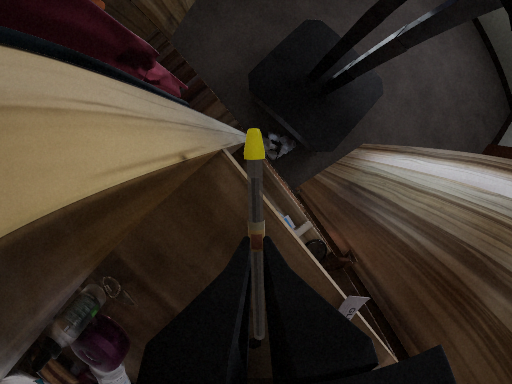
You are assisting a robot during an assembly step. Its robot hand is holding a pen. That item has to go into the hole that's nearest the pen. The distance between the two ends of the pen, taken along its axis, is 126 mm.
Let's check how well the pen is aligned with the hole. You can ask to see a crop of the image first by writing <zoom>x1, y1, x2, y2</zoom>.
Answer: <zoom>210, 284, 310, 384</zoom>
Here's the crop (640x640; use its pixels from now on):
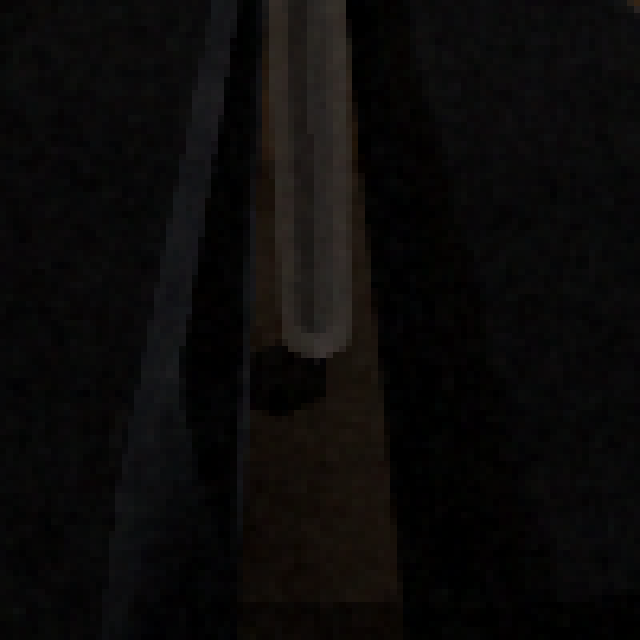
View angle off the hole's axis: 37°
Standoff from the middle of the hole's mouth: 1.2 mm
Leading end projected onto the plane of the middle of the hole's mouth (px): (316, 344)
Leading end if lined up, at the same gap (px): (279, 372)
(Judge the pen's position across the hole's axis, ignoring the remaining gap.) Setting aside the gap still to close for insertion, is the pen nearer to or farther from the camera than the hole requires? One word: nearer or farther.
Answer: farther
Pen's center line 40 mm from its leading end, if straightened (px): (300, 56)
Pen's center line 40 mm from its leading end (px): (308, 55)
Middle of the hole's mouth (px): (279, 379)
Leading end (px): (316, 338)
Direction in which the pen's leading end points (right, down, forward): [0.03, 0.97, 0.24]
